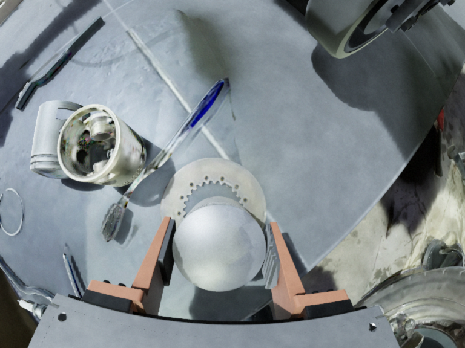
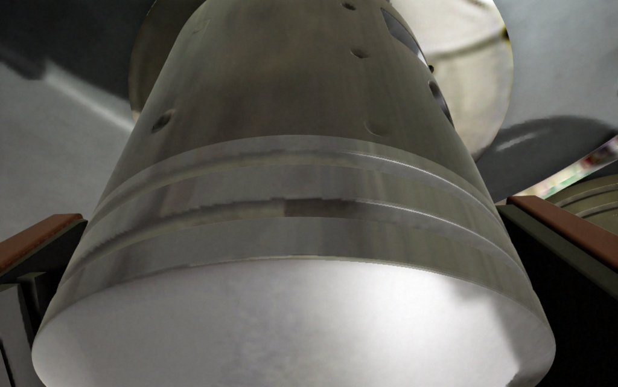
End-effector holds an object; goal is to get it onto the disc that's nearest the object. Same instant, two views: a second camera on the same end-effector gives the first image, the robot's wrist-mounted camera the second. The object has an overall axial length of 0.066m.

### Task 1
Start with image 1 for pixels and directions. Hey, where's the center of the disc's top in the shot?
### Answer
(213, 211)
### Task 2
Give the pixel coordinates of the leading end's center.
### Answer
(218, 229)
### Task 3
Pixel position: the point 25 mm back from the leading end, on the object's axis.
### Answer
(218, 236)
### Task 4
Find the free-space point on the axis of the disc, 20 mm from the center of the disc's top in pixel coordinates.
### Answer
(213, 212)
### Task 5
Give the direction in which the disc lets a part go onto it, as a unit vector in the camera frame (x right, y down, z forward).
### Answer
[-0.07, 0.11, 0.99]
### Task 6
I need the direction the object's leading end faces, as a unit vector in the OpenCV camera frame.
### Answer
[-0.07, 0.03, 1.00]
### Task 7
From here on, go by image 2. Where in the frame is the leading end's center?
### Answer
(298, 107)
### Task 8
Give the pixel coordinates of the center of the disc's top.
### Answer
(320, 132)
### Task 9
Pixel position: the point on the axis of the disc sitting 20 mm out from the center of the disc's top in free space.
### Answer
(323, 189)
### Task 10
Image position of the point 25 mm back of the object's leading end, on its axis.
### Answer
(298, 186)
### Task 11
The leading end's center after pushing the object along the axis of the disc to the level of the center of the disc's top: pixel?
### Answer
(298, 85)
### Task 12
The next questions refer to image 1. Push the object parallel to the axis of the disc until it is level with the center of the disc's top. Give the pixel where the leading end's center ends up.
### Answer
(218, 227)
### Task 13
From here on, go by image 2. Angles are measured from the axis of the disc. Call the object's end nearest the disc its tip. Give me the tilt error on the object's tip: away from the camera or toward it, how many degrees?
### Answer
Away from the camera, 5°
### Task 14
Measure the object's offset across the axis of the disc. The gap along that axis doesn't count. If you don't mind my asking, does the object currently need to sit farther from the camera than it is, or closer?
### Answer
farther
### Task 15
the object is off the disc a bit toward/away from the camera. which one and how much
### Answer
toward, 15 mm
